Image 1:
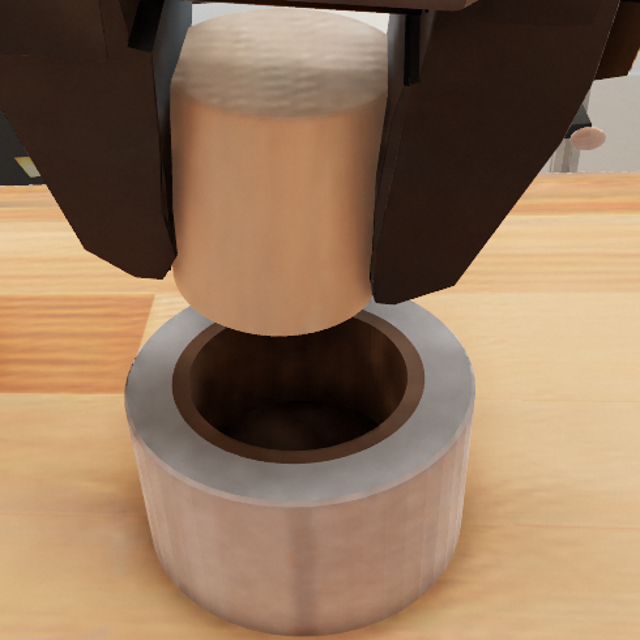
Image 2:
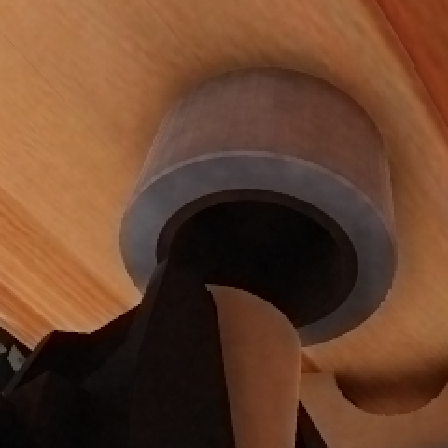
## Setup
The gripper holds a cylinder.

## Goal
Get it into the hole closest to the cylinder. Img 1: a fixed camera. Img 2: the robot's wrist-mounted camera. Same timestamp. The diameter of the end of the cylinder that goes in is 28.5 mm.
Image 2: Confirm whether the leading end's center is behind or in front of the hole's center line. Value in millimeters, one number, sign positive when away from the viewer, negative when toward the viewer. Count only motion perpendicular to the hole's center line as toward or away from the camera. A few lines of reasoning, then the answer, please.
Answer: Image 2: leading end at (216, 344), hole at (255, 268)
Image 1: leading end at (276, 269), hole at (296, 373)
Let g be the gap along the axis, d the offset away from image 2's camera, and s the offset to the right in image 2
s ≈ -4.2 mm
In image 2 it looks 13.5 mm out along the axis: 0.73 g + 0.68 d + 0.02 s = 13.5
In image 1 it looks -2.1 mm across the axis (right is positive): -0.68 d - 0.73 s = -2.1
Solving: g = 11.5 mm, d = 7.6 mm
So: 7.6
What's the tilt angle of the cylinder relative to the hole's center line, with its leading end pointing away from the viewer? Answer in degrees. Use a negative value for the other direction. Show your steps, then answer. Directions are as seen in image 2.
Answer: If it were straight, the cylinder would be seen about 55° from end-on
It's seen about 49° from end-on
Its tail end leans 55 - 49 = 6° toward the viewer, so its leading end points away from the viewer
So: 6
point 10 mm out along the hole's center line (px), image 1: (293, 314)
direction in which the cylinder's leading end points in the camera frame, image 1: [0.01, 0.72, 0.69]
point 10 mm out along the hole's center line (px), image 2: (248, 314)
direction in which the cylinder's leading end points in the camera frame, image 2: [0.16, -0.59, 0.79]
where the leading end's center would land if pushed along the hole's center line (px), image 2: (226, 292)
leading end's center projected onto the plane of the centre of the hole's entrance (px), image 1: (280, 337)
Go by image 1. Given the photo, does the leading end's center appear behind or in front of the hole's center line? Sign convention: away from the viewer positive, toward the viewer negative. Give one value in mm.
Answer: 8.4
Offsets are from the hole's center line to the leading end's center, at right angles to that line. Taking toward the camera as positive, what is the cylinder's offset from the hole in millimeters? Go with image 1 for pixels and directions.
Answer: -8.4 mm
